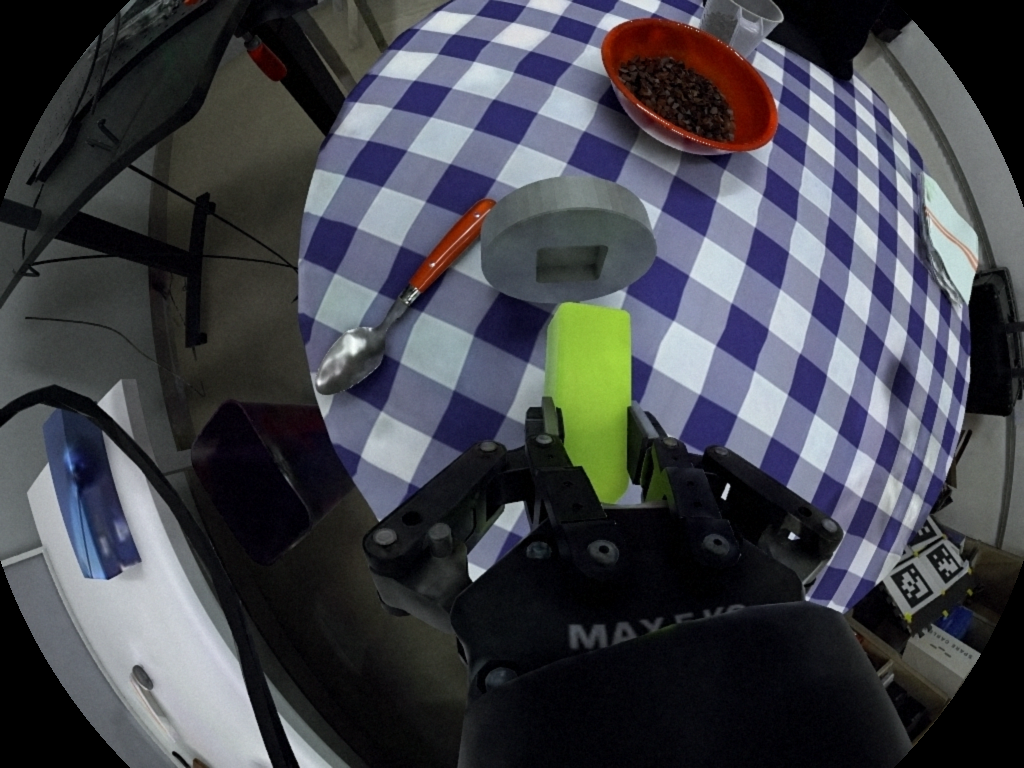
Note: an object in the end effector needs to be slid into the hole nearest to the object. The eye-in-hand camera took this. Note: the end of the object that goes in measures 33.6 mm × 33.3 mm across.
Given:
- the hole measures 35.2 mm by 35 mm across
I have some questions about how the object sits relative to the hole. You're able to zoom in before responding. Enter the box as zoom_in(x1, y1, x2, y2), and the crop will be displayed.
zoom_in(440, 190, 780, 530)
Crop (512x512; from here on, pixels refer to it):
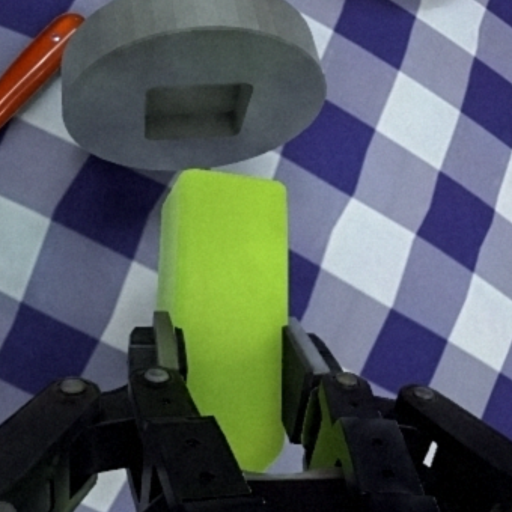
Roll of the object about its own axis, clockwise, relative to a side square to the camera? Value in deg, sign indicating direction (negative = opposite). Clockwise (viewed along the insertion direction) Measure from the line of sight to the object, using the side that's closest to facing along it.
17
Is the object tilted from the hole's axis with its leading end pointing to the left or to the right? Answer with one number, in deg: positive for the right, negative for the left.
8
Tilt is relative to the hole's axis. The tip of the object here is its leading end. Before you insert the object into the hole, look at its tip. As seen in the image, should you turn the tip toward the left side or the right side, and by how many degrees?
The left side, 8 degrees
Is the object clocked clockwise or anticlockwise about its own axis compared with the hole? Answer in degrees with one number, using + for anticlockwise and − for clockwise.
-9
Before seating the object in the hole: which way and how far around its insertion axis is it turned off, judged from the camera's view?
clockwise 9°
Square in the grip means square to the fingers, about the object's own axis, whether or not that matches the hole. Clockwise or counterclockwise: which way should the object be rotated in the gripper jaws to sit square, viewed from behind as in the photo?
Counterclockwise
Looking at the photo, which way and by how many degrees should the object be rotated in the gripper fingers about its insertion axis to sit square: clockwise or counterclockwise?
counterclockwise, 7°
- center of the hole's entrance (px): (196, 113)
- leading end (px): (221, 191)
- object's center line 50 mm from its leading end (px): (217, 347)
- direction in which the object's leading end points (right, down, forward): [0.07, -0.98, 0.21]
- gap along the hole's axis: 30 mm
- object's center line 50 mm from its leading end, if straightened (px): (240, 346)
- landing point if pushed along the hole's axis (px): (209, 112)
